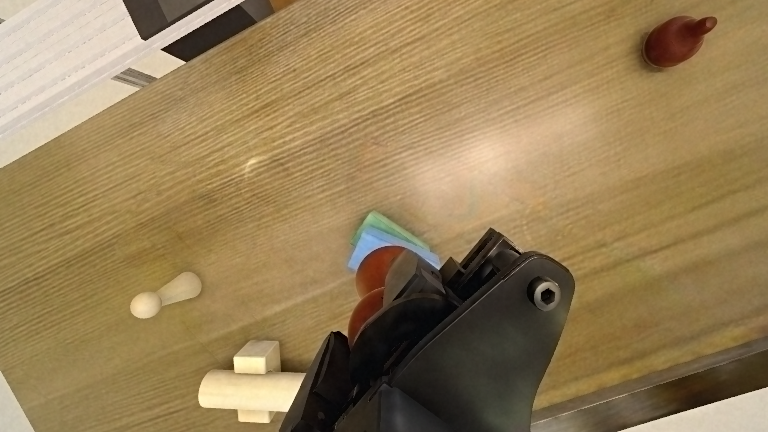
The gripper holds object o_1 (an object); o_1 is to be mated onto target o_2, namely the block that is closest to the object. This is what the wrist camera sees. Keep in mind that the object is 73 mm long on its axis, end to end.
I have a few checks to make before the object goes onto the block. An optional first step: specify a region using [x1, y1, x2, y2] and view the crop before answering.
[310, 210, 500, 400]
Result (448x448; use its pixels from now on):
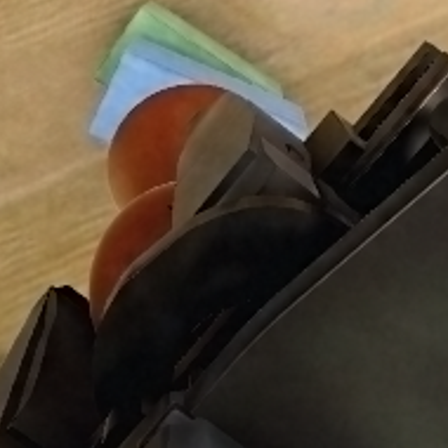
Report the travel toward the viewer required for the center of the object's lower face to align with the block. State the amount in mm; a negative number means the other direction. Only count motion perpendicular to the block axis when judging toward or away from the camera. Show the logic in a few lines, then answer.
Leading end at (195, 168), block at (196, 133)
Gap along the axis ≈ 52.9 mm
Pushed straight on, it lands at (208, 111)
Its miss has a component of 23.9 px toward the viewer
Scale that way ≈ 3.31 px/mm
Offset = 23.9 / 3.31 = 7.2 mm
=> -7.2
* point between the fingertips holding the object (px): (181, 246)
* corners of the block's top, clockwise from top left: (120, 48), (311, 129), (271, 217), (84, 136)
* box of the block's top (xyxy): [84, 48, 311, 217]
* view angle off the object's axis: 18°
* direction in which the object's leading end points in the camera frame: [0.03, -0.12, 0.99]
